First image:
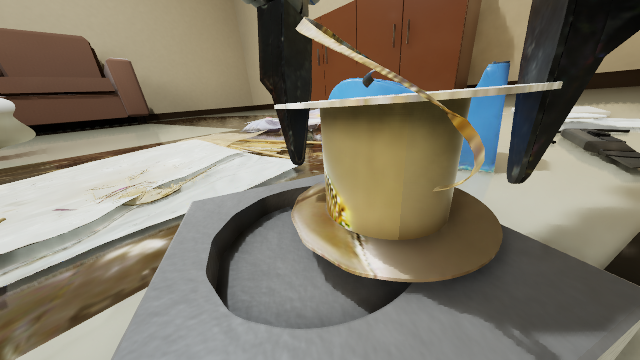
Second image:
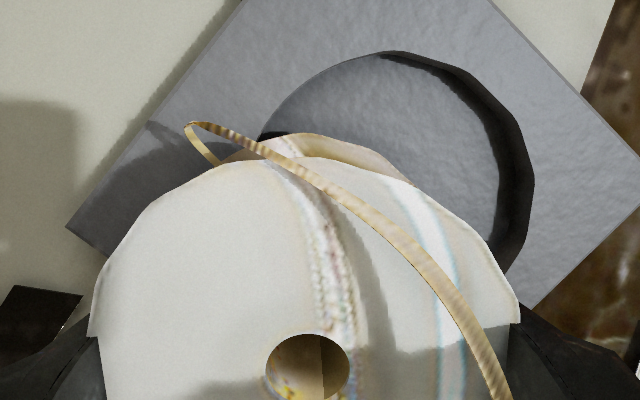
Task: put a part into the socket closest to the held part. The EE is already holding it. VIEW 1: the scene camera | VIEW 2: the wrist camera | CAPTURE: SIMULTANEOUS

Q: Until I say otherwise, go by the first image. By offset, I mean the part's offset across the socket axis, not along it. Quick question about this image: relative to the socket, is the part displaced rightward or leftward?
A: It's displaced rightward.
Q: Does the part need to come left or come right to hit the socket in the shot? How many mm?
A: Left, 28 mm
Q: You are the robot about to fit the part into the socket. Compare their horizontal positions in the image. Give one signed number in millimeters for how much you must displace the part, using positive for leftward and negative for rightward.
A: +28 mm
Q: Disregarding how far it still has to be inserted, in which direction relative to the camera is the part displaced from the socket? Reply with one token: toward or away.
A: away
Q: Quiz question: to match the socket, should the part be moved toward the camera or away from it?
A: Toward it
